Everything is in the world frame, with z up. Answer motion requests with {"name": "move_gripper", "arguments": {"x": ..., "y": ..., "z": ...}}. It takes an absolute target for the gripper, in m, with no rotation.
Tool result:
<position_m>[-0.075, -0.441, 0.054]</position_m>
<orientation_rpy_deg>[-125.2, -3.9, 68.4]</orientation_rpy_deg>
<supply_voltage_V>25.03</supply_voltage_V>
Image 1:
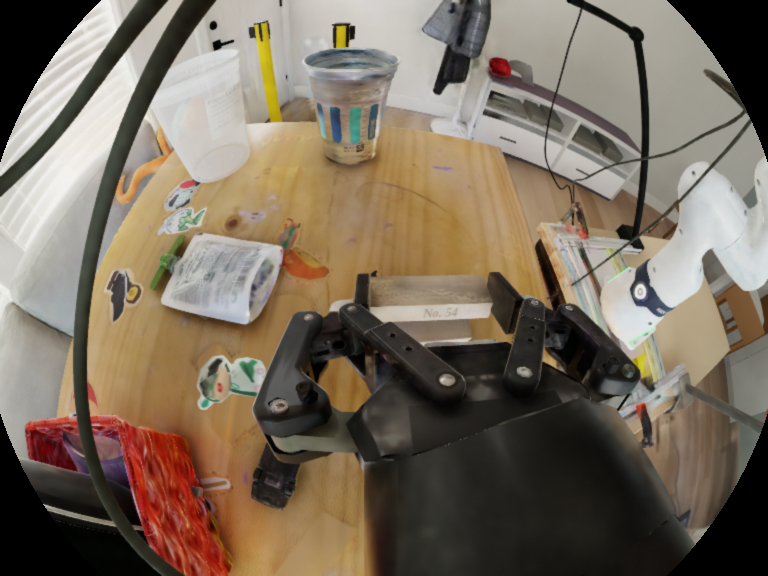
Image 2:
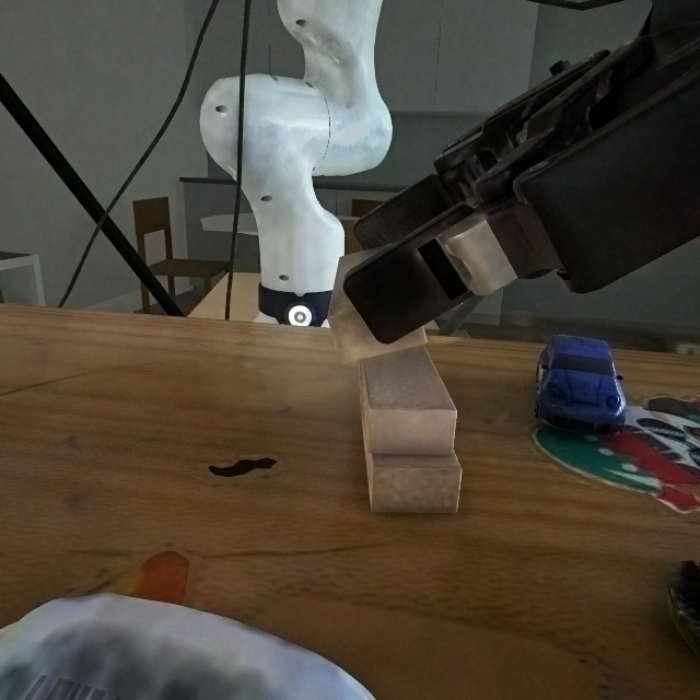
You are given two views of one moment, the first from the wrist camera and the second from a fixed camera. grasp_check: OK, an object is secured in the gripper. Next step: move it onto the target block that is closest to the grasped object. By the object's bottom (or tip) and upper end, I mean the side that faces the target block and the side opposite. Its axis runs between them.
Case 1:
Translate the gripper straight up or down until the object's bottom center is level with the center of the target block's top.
{"name": "move_gripper", "arguments": {"x": -0.075, "y": -0.441, "z": 0.037}}

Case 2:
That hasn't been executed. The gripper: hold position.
{"name": "move_gripper", "arguments": {"x": -0.075, "y": -0.441, "z": 0.054}}
